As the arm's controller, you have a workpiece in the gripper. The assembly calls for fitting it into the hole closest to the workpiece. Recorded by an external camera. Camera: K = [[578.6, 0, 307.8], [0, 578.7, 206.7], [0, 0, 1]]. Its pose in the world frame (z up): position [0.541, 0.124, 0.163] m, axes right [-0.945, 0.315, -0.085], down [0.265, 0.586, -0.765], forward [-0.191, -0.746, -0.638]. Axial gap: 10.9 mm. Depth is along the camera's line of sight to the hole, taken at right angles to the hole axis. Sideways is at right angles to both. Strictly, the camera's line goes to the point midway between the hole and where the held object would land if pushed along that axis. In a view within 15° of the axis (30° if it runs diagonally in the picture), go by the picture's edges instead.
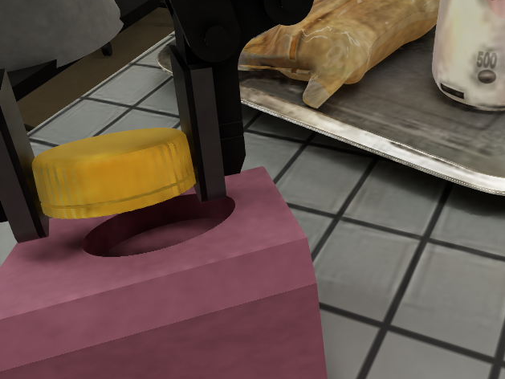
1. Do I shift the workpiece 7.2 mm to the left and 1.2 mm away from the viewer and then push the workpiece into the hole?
No. That move goes the wrong way. Tilt the workpiece's tail end 3.9° to the left, pivoting on its leading end. Move the workpiece 7.2 mm to the right and 1.2 mm away from the viewer. Then guide it straight in.
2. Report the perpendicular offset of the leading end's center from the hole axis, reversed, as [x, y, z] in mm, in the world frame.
[-7.1, -1.7, -0.6]
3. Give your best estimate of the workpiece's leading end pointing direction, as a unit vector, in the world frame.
[0.07, 0.37, -0.93]
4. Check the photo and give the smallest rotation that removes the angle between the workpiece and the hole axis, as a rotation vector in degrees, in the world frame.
[-2, 4, 1]
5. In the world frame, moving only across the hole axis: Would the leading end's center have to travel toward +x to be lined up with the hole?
no
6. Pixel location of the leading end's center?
[122, 193]
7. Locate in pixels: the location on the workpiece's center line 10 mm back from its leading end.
[113, 156]
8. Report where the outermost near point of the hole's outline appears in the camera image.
[169, 246]
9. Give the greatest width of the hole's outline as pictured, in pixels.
159
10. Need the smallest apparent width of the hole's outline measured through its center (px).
48
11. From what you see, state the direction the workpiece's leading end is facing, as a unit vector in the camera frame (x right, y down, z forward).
[0.13, 0.94, 0.30]
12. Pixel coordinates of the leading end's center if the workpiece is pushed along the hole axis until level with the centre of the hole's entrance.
[134, 230]
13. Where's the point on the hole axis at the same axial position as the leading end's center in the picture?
[149, 184]
